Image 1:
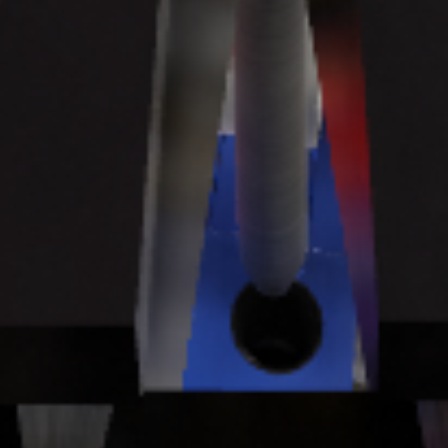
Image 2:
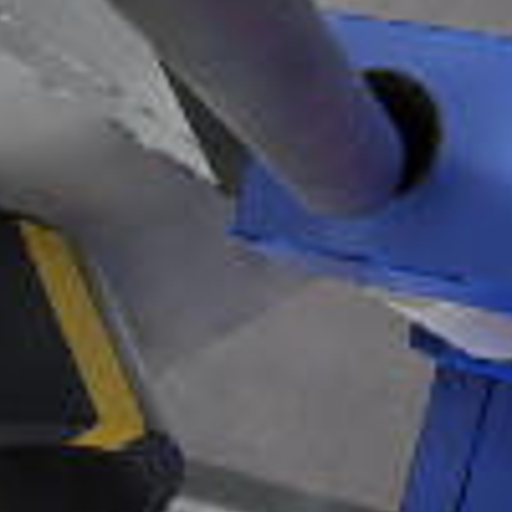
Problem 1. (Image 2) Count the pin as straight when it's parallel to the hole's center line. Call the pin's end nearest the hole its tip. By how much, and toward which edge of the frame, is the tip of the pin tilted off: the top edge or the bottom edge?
2° toward the bottom edge

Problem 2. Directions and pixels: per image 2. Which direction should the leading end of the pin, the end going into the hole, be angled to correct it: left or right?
right

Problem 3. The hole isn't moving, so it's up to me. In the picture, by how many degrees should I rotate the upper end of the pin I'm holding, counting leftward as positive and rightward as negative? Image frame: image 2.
4°

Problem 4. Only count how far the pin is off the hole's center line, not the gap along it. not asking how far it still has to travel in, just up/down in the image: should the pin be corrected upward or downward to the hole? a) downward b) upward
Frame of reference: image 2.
b
